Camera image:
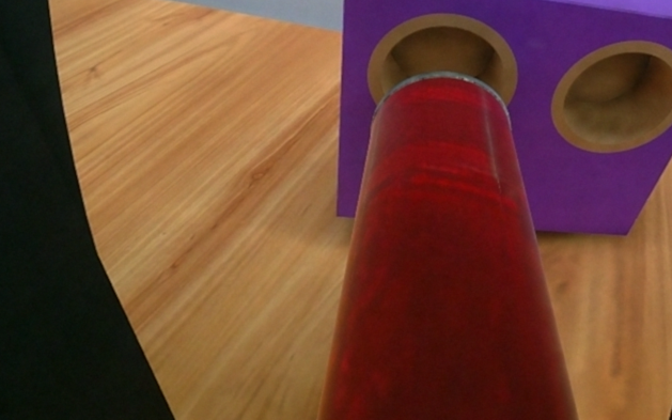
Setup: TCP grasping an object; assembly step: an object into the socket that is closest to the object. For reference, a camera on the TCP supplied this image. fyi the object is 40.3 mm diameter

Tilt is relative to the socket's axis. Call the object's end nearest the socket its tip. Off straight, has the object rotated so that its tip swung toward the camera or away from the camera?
Away from the camera
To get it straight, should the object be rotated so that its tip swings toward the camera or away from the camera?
Toward the camera
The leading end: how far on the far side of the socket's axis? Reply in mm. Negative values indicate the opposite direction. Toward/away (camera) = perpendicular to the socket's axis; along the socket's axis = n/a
+0.9
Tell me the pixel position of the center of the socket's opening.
(443, 80)
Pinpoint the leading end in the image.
(441, 130)
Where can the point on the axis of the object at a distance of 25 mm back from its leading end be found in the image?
(443, 191)
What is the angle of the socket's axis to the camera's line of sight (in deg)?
35
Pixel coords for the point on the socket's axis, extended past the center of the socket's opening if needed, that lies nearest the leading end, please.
(444, 128)
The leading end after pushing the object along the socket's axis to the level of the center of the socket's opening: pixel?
(441, 82)
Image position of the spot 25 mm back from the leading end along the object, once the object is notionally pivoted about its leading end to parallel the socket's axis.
(442, 197)
